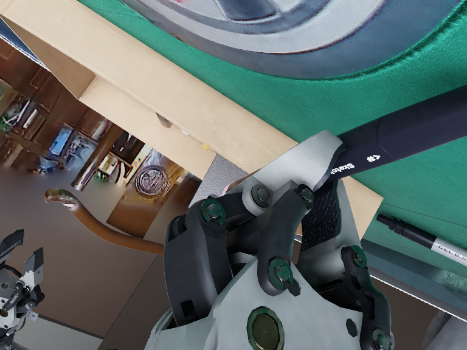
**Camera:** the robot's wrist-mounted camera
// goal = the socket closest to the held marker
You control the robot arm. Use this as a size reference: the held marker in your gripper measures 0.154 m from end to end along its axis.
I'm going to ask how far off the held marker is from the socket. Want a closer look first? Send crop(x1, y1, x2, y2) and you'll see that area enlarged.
crop(180, 140, 280, 240)
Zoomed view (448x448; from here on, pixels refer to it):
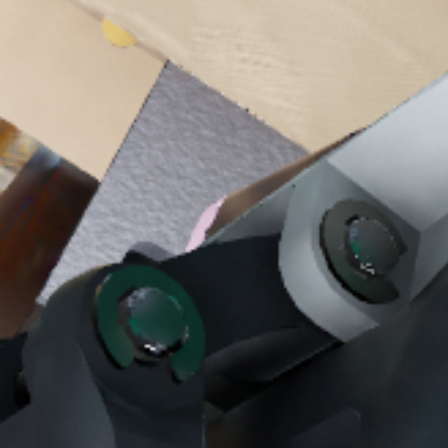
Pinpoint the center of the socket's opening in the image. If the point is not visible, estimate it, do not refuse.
(151, 284)
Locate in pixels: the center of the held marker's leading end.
(226, 255)
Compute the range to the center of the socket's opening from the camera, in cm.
36.6 cm
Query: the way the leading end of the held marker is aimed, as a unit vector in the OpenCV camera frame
[-0.52, 0.24, 0.82]
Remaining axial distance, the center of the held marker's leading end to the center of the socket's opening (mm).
Unclear when looking along the axis: probably 101 to 138 mm. A look from the side would settle it.
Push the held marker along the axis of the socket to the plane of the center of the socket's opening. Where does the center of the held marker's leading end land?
(155, 284)
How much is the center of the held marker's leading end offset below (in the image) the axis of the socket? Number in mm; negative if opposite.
0.0
